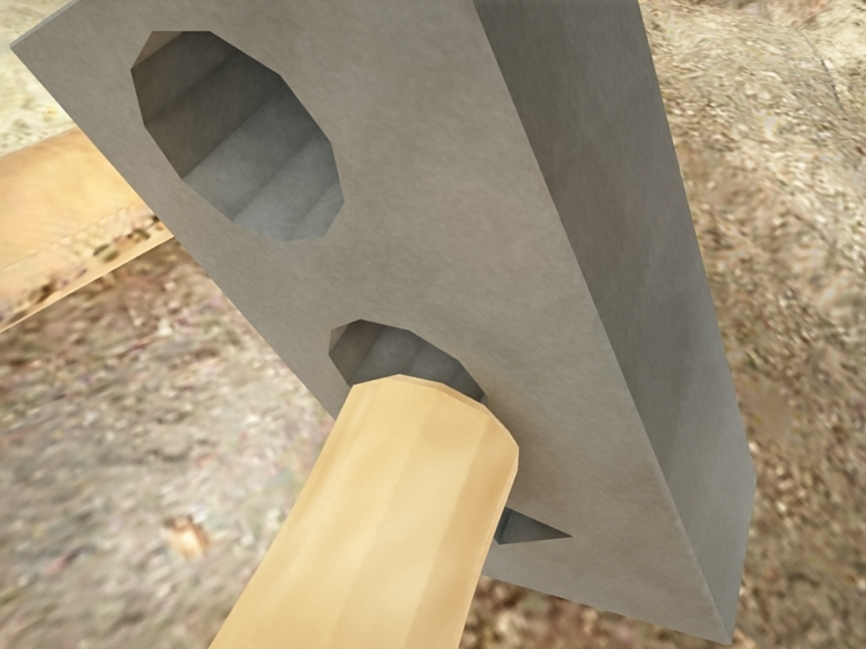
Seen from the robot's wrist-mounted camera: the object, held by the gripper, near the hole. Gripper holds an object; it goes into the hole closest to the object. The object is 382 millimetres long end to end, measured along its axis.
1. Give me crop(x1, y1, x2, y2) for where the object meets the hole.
crop(240, 229, 660, 649)
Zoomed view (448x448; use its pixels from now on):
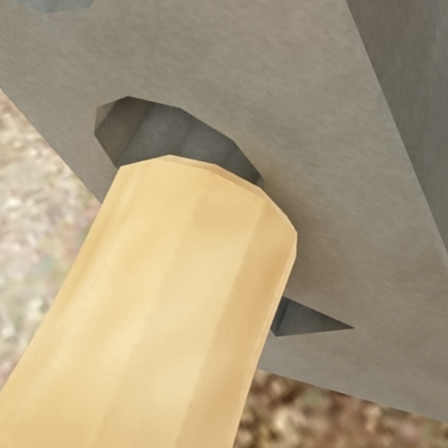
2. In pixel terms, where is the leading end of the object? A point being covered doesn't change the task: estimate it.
(210, 203)
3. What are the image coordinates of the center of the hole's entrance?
(177, 163)
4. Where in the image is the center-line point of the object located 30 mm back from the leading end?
(136, 378)
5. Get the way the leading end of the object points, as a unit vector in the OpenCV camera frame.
[0.36, -0.77, 0.53]
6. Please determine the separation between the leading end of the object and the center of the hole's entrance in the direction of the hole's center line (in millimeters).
6 mm
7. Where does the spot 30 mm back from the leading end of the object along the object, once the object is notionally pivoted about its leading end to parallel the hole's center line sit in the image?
(124, 371)
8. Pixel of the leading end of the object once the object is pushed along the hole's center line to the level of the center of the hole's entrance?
(224, 174)
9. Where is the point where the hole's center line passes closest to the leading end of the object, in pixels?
(161, 190)
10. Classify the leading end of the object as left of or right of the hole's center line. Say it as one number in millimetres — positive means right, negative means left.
+8
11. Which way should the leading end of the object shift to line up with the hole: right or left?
Left
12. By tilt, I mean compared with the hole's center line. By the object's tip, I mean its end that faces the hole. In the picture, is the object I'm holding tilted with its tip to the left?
Yes
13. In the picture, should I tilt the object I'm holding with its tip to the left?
No
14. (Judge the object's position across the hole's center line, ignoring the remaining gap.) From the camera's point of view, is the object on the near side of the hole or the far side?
The near side.
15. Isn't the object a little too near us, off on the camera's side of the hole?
Yes
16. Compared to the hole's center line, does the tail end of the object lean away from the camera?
Yes
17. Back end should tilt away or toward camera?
toward
